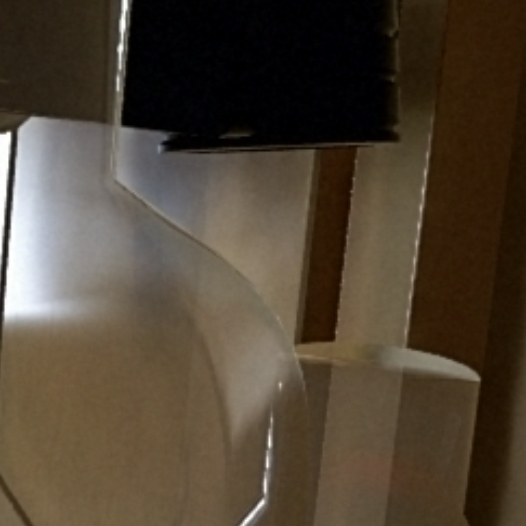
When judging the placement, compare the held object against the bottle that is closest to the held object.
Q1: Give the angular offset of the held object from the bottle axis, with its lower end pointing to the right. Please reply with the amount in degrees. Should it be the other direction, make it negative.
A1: 8.9
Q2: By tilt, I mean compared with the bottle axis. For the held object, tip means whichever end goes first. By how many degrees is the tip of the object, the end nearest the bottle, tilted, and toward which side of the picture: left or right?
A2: 8.9° to the right
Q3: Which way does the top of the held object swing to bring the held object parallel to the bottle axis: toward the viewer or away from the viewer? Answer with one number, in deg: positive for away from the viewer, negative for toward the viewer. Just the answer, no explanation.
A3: -3.9
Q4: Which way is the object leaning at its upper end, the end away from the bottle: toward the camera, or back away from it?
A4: Back away from it
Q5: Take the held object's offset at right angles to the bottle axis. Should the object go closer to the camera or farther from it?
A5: Closer
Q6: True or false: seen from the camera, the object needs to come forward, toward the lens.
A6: True
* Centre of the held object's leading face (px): (281, 149)
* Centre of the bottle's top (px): (378, 366)
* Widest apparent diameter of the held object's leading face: 243 px
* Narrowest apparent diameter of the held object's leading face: 4 px
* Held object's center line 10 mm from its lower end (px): (277, 67)
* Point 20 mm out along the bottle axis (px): (397, 205)
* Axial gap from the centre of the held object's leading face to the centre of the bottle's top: 24.8 mm
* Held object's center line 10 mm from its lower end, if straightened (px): (290, 67)
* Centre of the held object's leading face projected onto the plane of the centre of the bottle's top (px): (261, 345)
